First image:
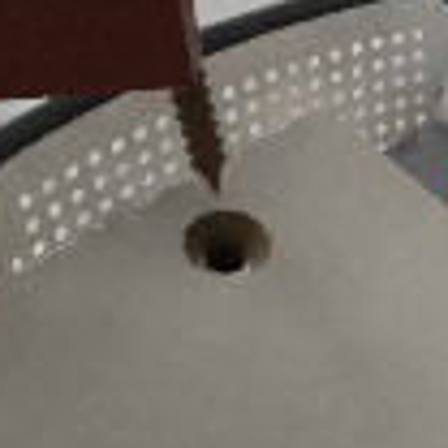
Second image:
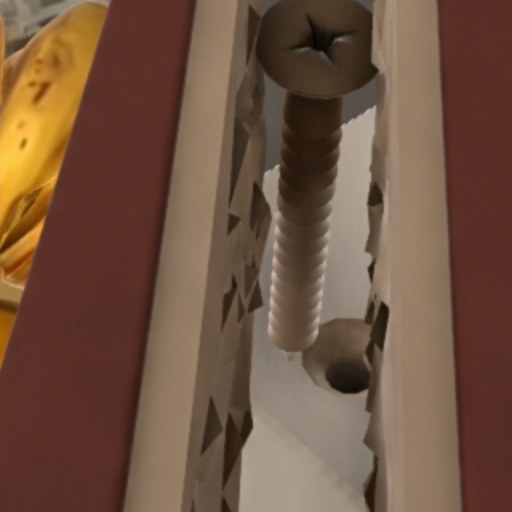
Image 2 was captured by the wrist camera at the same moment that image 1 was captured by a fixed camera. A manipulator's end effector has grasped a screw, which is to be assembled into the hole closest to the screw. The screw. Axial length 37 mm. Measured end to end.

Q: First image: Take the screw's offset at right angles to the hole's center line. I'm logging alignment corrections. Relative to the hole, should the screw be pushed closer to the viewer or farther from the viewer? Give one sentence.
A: It should be pushed closer to the viewer.

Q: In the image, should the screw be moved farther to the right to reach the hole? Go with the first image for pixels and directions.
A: Yes

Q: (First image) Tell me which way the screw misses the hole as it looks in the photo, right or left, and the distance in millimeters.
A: Left, 1.1 millimeters

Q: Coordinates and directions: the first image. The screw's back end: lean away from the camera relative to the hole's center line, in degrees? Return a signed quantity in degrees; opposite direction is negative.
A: 2

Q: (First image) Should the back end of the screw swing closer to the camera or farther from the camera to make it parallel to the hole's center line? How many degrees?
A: Closer, 2°

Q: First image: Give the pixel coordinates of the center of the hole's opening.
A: (226, 243)

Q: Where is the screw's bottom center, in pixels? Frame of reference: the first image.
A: (217, 196)

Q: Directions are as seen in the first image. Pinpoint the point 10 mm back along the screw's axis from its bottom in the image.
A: (195, 111)

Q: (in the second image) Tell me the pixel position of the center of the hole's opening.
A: (351, 356)

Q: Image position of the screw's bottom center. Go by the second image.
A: (290, 362)

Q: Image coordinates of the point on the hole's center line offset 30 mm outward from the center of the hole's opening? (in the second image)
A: (395, 36)

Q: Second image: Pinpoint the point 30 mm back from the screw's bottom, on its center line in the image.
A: (313, 114)

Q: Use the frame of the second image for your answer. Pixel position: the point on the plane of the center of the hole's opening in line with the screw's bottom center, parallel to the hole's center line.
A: (289, 368)

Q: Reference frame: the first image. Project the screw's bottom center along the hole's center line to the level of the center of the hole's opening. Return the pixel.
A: (217, 201)

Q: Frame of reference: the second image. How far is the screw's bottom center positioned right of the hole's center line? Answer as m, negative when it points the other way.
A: -0.0045

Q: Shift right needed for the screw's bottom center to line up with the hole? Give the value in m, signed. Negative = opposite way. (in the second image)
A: 0.0045
